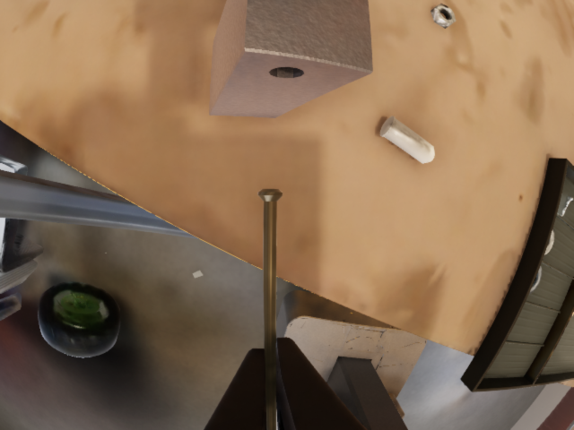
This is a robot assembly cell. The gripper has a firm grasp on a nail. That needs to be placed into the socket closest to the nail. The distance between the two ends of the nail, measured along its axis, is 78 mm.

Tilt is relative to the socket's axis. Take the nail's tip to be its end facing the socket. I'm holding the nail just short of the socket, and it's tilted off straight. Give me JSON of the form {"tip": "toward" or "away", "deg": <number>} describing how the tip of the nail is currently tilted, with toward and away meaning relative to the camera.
{"tip": "away", "deg": 6.1}

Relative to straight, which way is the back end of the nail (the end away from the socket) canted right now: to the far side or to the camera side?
Camera side

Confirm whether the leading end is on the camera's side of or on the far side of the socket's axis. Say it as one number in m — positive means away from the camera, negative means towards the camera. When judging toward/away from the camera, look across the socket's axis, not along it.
-0.0036

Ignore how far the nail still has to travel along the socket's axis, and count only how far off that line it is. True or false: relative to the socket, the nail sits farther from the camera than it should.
False

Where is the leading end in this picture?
[270, 189]

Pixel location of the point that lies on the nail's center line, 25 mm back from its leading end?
[269, 314]

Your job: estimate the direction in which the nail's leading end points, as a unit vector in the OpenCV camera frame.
[0.01, -1.00, -0.05]

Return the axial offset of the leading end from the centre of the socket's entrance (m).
0.0241

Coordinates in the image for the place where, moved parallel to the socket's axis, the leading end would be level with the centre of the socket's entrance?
[272, 66]

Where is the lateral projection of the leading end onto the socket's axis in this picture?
[284, 188]
